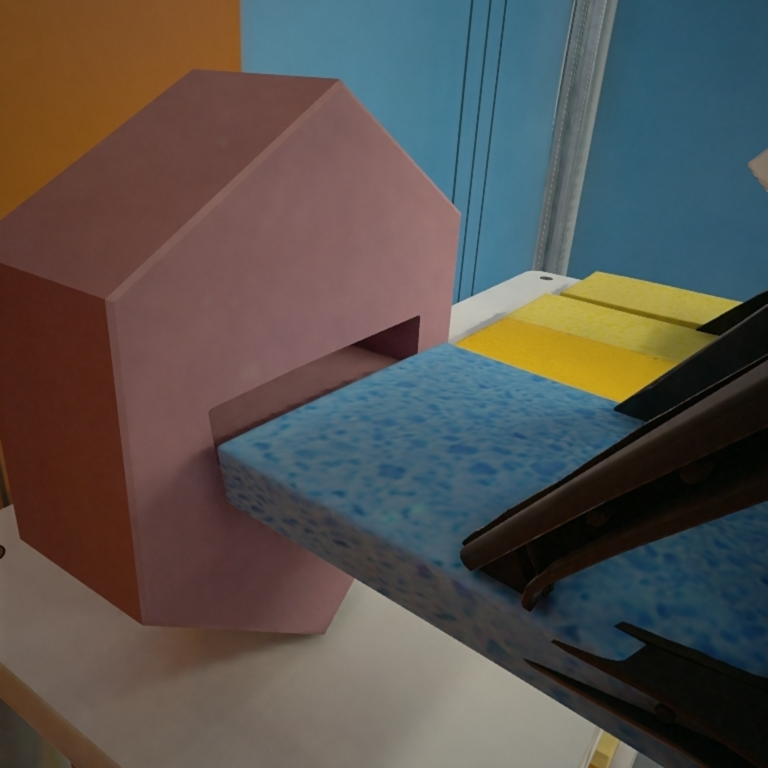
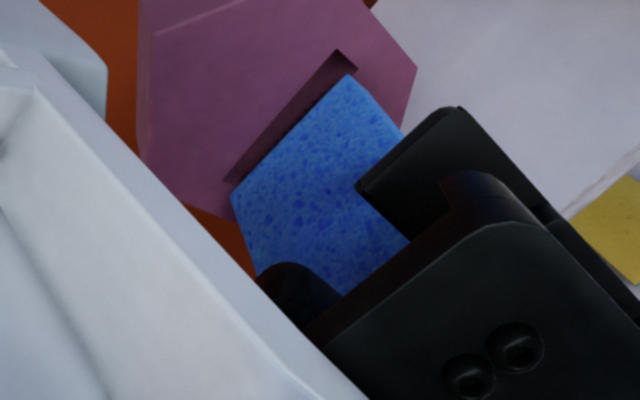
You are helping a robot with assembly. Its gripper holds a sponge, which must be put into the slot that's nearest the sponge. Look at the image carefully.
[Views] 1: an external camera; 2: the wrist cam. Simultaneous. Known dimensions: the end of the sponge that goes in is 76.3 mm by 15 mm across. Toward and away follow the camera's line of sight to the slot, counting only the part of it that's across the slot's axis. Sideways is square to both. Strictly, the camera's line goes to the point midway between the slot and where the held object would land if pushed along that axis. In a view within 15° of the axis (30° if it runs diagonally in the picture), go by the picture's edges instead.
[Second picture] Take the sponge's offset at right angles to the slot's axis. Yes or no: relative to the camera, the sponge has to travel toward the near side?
Yes
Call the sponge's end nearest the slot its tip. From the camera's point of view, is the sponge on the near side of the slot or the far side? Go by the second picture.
The far side.
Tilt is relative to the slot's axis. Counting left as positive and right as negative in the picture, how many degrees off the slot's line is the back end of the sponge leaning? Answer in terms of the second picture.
3°
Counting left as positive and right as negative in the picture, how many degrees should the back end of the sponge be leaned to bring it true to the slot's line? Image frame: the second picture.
-3°
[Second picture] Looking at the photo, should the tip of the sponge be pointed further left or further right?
It should be pointed further left.
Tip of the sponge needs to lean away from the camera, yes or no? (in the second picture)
Yes
